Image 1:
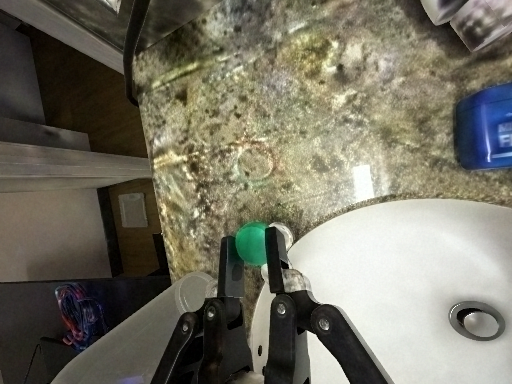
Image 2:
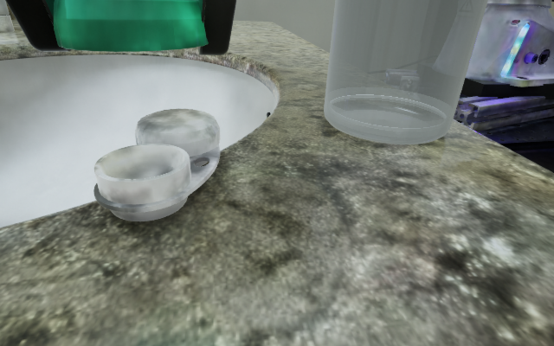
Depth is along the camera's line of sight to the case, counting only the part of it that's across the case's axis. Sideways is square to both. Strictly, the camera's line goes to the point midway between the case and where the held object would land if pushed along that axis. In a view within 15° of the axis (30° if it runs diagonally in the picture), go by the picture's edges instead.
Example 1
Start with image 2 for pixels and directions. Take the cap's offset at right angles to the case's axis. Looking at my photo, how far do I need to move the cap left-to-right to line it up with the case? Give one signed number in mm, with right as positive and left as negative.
-3.2 mm

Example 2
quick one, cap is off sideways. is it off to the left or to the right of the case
to the right

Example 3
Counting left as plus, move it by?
3.2 mm

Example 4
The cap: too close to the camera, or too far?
Too close

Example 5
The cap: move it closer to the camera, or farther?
Farther

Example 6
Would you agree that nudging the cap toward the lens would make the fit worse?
Yes

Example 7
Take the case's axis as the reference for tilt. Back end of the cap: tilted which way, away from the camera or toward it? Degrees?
Away from the camera, 1.7°

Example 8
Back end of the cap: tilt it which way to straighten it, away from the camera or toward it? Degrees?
Toward the camera, 1.7°

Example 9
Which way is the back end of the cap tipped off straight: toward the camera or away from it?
The back end is tipped away from the camera.
